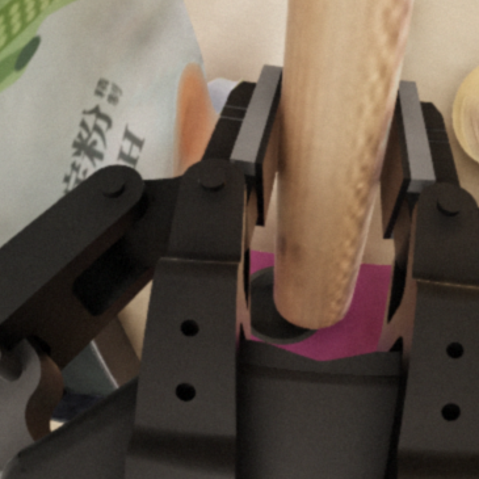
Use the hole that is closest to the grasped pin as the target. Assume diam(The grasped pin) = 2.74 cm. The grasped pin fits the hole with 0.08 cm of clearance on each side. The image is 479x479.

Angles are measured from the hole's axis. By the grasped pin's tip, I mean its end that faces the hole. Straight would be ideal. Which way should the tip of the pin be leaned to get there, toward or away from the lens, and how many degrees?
Away from the lens, 10°
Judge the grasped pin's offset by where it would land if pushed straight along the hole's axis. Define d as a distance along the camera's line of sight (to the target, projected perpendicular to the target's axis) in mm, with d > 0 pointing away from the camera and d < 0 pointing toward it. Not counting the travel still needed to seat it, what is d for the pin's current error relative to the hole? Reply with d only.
1
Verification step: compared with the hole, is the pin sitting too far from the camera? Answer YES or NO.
YES
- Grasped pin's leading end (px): (312, 298)
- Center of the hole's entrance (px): (281, 303)
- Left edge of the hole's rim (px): (241, 298)
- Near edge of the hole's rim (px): (277, 339)
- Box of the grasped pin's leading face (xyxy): [273, 270, 350, 330]
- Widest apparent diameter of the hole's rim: 80 px
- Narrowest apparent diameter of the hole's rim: 68 px
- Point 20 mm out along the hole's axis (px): (281, 280)
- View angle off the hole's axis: 24°
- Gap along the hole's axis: 5 mm
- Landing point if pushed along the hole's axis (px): (311, 304)
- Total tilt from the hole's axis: 10°
